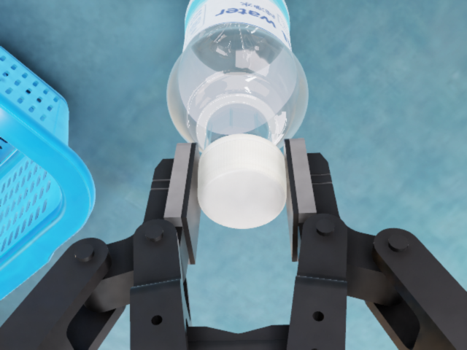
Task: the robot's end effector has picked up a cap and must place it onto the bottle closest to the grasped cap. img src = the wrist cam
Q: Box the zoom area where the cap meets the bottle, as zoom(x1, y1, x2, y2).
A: zoom(200, 120, 320, 240)
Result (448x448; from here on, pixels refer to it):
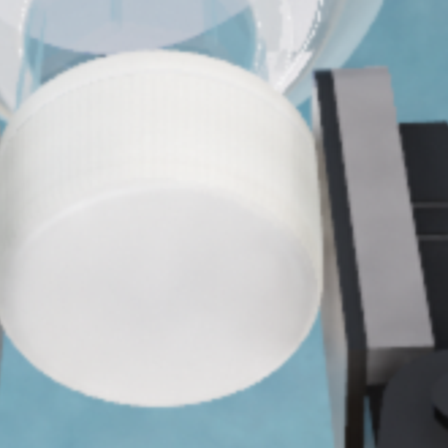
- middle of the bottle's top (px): (140, 135)
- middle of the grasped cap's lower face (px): (157, 176)
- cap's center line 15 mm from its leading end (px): (156, 289)
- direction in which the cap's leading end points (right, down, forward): [0.02, -0.68, 0.74]
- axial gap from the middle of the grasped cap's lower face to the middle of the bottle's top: 3 mm
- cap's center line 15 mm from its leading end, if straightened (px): (159, 272)
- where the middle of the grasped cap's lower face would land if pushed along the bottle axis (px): (157, 158)
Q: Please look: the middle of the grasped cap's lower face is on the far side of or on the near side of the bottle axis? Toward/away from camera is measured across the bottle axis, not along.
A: far side
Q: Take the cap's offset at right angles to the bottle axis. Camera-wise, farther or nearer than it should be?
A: Farther
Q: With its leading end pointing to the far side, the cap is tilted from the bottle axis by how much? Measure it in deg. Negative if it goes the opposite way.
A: -7
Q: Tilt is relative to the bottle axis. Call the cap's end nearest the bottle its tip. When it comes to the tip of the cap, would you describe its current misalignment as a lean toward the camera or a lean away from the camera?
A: Toward
